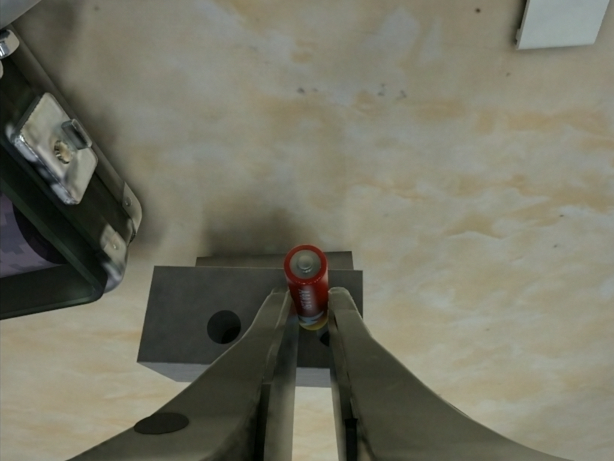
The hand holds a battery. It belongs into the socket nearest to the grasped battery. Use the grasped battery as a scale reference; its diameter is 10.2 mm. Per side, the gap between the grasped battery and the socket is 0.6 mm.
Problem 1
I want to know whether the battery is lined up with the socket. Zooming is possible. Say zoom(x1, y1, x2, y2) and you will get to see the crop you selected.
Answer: zoom(250, 250, 380, 380)
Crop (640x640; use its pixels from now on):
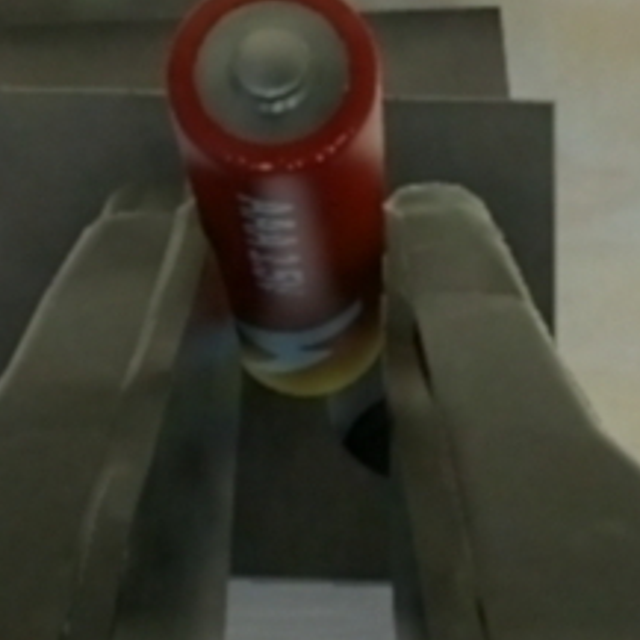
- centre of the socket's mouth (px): (413, 395)
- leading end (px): (307, 318)
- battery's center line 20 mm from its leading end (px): (293, 221)
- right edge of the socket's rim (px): (499, 394)
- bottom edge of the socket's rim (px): (415, 482)
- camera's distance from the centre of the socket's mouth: 16.4 cm
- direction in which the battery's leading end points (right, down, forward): [0.05, 0.43, 0.90]
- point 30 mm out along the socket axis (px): (410, 266)
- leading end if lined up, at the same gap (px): (412, 359)
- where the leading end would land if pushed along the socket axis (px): (314, 357)

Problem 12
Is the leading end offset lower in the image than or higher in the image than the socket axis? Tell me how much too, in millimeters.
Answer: higher, 2.7 mm

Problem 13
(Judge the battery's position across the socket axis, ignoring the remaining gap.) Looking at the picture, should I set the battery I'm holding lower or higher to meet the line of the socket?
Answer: lower

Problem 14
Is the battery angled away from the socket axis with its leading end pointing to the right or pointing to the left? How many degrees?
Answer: 0°
